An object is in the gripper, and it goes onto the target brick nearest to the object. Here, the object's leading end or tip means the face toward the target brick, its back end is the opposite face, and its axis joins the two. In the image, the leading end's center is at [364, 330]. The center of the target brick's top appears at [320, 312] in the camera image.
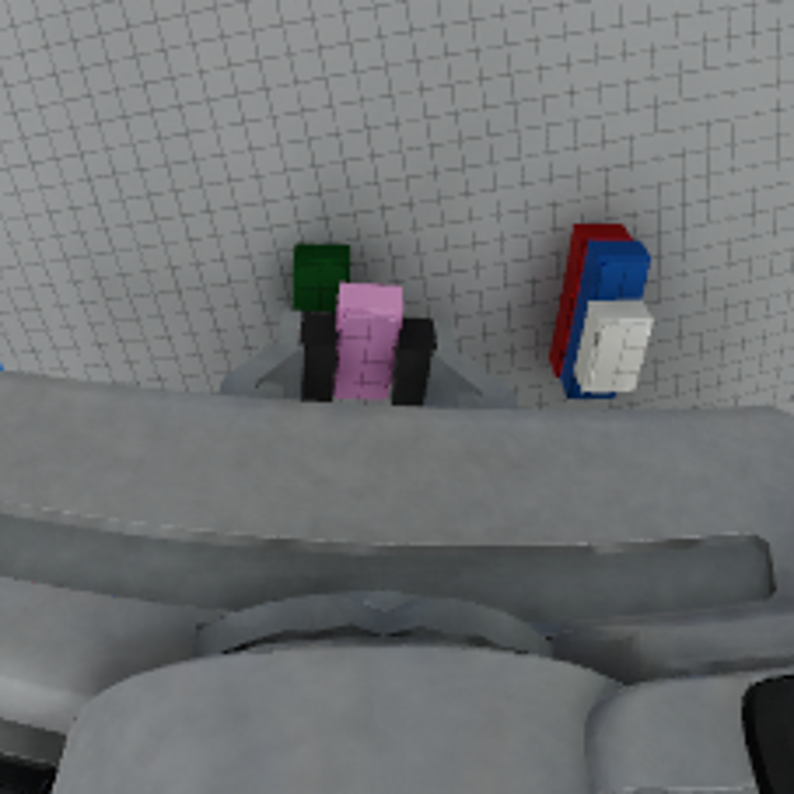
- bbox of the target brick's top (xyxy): [295, 265, 347, 356]
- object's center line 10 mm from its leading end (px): [364, 356]
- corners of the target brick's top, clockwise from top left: [295, 265], [347, 267], [343, 356], [295, 354]
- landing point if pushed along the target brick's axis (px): [364, 304]
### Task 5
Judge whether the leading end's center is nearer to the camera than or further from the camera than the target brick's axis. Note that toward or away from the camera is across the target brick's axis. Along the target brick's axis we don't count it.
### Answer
nearer
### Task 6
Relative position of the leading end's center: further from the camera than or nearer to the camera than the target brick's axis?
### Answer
nearer
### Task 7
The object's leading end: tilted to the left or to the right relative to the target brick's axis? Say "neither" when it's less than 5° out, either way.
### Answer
neither
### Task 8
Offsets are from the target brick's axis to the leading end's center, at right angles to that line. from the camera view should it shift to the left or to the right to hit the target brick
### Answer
to the left
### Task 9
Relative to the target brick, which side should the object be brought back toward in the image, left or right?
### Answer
Left
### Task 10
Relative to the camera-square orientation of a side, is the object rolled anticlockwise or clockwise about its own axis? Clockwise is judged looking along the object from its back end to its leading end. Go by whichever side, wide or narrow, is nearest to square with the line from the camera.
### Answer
clockwise
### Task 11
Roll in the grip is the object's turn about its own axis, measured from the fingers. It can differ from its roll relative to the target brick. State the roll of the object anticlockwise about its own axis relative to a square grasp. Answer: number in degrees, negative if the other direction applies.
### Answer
-1
